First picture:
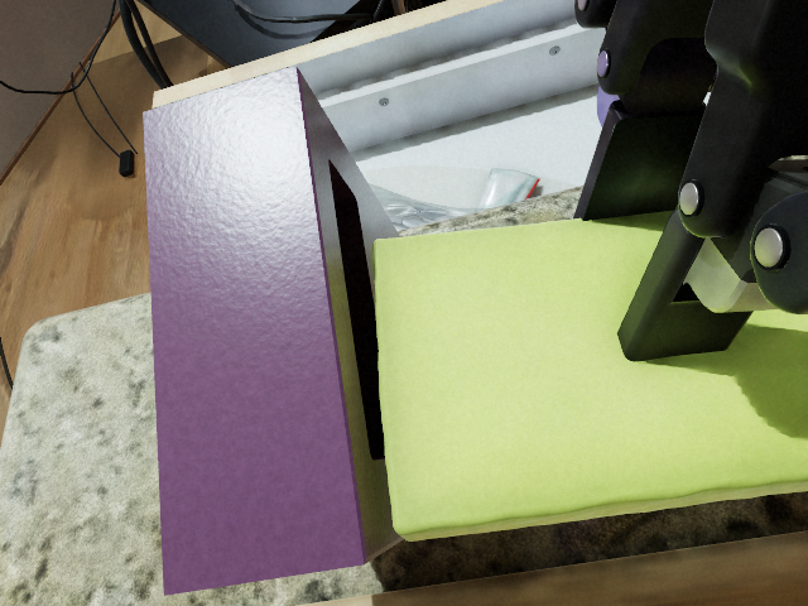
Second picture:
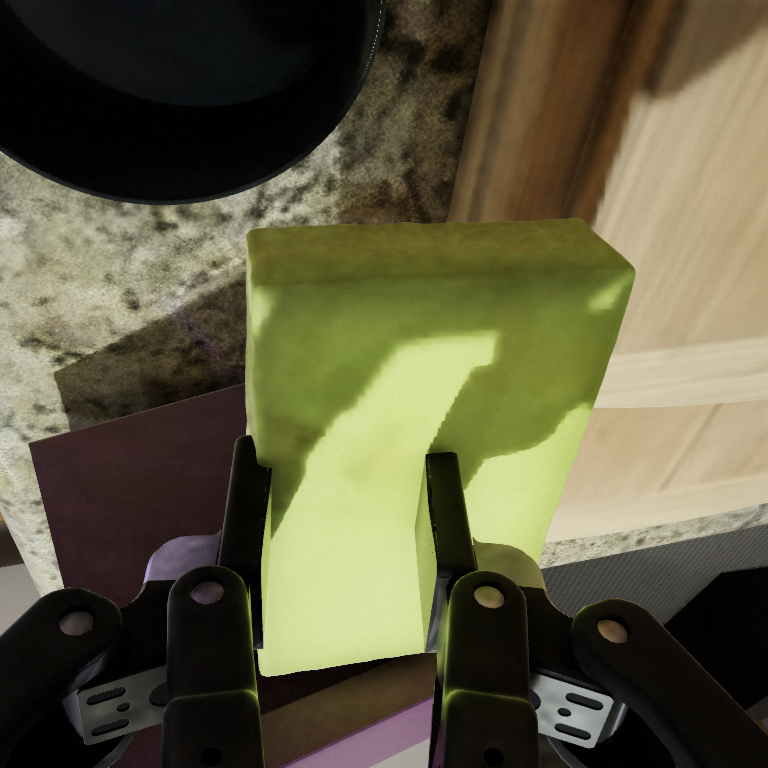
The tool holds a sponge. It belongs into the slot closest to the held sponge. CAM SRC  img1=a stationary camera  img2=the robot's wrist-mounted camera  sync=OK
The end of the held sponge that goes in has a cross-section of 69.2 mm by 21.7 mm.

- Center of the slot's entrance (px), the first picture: (362, 308)
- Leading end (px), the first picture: (381, 384)
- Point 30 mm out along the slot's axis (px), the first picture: (480, 281)
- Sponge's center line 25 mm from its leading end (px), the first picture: (489, 371)
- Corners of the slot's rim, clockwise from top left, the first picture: (325, 153), (357, 199), (399, 459), (371, 460)
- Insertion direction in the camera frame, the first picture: [-0.96, 0.22, 0.16]
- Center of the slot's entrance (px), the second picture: (306, 642)
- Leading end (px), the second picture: (385, 625)
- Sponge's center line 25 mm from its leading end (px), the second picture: (394, 566)
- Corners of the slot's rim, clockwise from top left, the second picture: (152, 651), (407, 551), (452, 633), (183, 752)
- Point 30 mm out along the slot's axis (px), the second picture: (311, 590)
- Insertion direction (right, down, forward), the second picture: [-0.11, 0.65, 0.75]
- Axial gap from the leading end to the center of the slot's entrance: 2.9 mm
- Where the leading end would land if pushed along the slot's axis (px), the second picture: (384, 630)
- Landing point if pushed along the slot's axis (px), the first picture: (369, 386)
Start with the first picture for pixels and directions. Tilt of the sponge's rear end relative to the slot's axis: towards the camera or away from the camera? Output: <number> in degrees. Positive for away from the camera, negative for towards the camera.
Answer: 8
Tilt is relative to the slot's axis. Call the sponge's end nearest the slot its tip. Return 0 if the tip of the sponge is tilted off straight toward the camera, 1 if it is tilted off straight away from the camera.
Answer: 0
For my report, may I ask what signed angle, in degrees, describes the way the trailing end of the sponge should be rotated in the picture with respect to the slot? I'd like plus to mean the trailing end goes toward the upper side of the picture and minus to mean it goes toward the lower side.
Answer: +6°
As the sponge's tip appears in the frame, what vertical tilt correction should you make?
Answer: Tip tilted down
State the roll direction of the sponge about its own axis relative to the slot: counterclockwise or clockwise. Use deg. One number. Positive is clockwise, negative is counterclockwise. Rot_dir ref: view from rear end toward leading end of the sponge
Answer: 13
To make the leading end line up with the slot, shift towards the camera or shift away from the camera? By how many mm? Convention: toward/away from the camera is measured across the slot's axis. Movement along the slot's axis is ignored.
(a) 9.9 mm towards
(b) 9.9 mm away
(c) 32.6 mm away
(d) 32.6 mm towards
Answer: b
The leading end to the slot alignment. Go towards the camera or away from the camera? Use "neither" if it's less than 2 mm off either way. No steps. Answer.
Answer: Away
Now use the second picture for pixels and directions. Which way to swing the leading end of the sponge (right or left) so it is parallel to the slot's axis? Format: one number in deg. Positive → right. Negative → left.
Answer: -2
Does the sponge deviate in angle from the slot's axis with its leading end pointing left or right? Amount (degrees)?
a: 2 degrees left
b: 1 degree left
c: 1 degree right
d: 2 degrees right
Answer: d
